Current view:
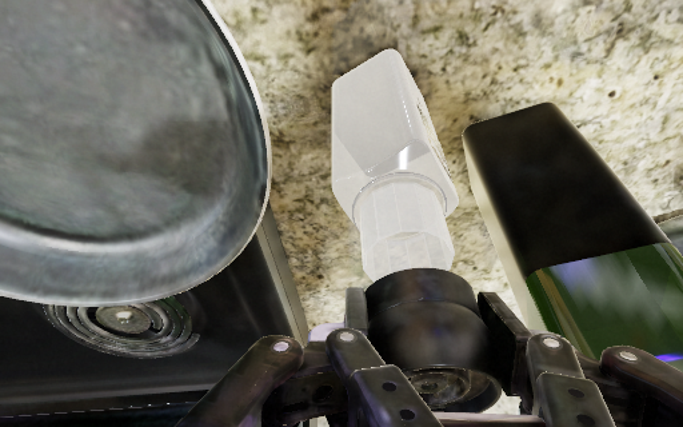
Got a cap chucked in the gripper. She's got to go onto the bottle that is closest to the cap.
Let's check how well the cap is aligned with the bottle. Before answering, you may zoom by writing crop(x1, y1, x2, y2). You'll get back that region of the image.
crop(270, 180, 510, 420)
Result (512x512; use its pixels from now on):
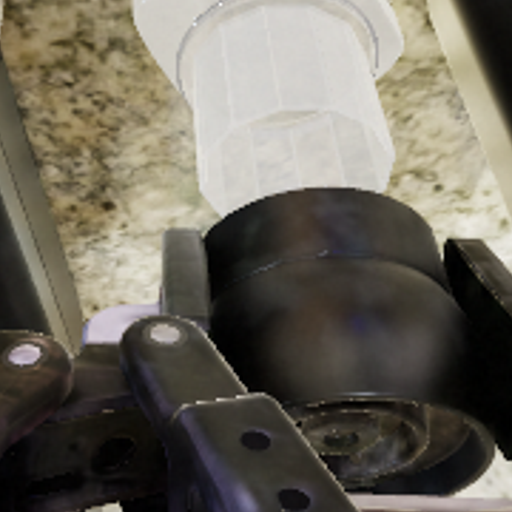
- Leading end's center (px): (312, 263)
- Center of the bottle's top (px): (295, 172)
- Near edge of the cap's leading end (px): (299, 187)
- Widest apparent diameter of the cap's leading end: 246 px
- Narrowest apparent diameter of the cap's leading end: 141 px
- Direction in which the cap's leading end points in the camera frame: [0.00, -0.68, 0.74]
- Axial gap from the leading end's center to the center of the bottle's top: 22 mm
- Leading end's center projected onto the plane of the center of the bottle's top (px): (297, 179)
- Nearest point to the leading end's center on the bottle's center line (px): (310, 257)

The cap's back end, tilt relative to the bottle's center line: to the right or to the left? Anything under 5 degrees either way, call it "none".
none

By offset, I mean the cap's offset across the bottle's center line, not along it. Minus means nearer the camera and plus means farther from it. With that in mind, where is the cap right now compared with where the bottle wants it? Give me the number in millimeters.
+2 mm

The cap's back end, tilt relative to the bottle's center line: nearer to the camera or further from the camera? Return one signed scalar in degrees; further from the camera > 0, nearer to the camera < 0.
0.2
